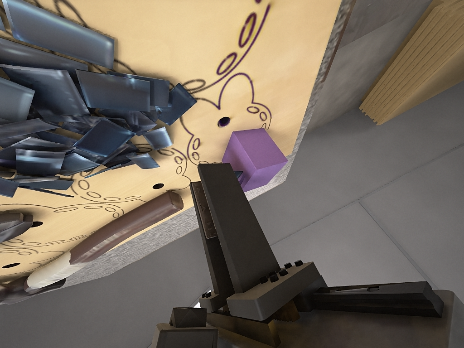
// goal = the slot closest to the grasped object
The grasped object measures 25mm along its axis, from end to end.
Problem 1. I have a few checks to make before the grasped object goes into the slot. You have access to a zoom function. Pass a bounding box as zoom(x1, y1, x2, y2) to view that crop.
zoom(180, 130, 280, 230)
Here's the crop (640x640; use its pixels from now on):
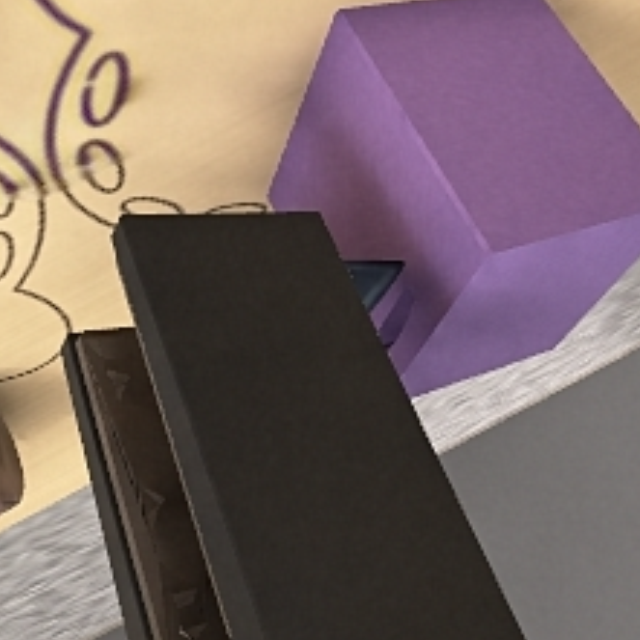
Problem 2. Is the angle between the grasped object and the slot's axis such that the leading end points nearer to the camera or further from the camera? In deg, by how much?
3° further
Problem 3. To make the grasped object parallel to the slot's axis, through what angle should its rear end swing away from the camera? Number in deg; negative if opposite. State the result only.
3
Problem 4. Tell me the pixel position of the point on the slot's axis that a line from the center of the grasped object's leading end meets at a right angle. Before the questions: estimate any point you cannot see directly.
[384, 331]
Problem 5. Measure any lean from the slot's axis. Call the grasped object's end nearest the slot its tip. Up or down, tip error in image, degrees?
Down 13°
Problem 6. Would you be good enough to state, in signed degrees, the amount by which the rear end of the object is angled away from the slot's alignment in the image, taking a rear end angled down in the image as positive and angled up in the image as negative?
-13°
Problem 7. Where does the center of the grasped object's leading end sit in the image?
[379, 296]
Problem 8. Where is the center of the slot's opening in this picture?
[391, 329]
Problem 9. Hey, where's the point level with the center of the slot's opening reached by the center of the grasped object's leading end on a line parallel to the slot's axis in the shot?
[386, 294]
